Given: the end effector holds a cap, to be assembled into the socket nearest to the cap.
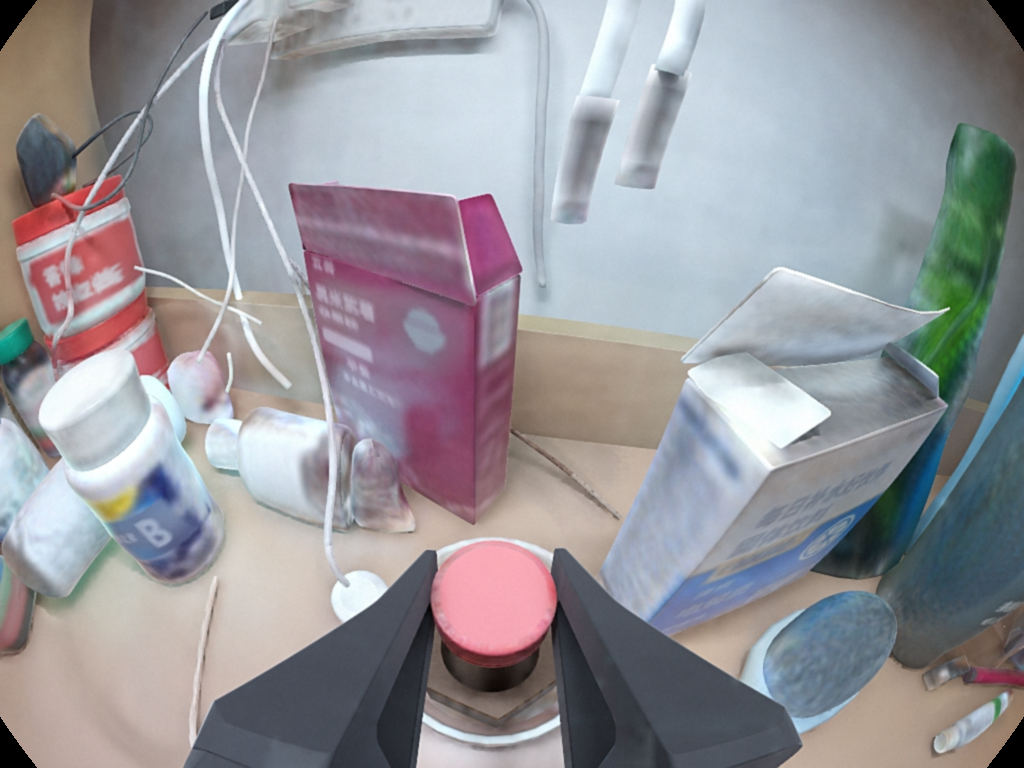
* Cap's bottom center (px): (492, 613)
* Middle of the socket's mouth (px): (490, 646)
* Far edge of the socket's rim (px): (493, 603)
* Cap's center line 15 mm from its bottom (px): (493, 597)
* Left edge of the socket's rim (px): (440, 642)
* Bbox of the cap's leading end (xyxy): [434, 562, 550, 668]
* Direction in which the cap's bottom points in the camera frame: [-0.06, 0.73, 0.68]
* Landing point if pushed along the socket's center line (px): (490, 650)
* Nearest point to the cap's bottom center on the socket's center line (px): (492, 608)
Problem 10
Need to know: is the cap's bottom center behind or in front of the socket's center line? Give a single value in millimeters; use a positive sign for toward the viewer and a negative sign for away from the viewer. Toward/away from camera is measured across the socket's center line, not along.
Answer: 1.6
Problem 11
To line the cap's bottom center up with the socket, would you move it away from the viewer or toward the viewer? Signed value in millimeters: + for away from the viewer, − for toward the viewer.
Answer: 1.6
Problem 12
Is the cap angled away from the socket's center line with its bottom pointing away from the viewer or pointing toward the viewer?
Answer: Away
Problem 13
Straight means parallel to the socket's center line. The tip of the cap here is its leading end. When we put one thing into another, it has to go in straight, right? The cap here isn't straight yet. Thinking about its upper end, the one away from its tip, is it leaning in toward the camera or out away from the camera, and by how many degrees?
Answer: In toward the camera, 6 degrees.
